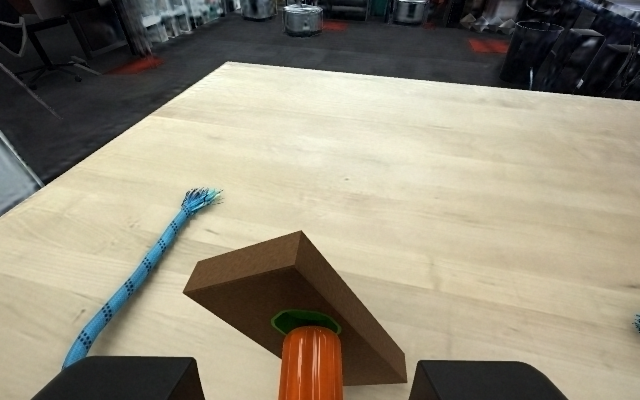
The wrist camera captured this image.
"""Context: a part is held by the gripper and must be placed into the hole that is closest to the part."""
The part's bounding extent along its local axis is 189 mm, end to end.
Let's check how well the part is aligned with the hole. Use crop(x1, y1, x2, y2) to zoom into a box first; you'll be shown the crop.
crop(220, 250, 370, 400)
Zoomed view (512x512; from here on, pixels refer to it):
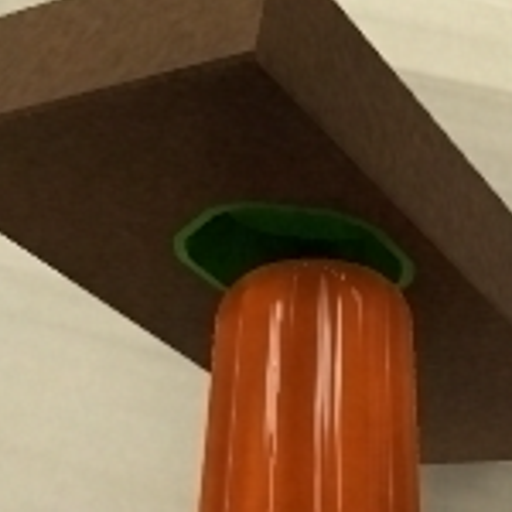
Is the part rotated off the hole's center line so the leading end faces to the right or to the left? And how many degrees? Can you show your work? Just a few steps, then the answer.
Leading end at (315, 284)
20 mm back along its center line: (311, 431)
If it were straight, that would be at (297, 429)
The difference has a component of 13.9 px to the right
At about 7.2 px/mm, that's 13.9 / 7.2 = 1.9 mm
Its rear end leans asin(1.9 / 20) = 5° that way, so its leading end points to the left
So: 5 degrees left
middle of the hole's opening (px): (293, 260)
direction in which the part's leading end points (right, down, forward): [0.01, -0.69, 0.72]
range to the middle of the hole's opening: 16.9 cm
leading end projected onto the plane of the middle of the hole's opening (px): (317, 263)
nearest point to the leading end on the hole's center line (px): (290, 281)
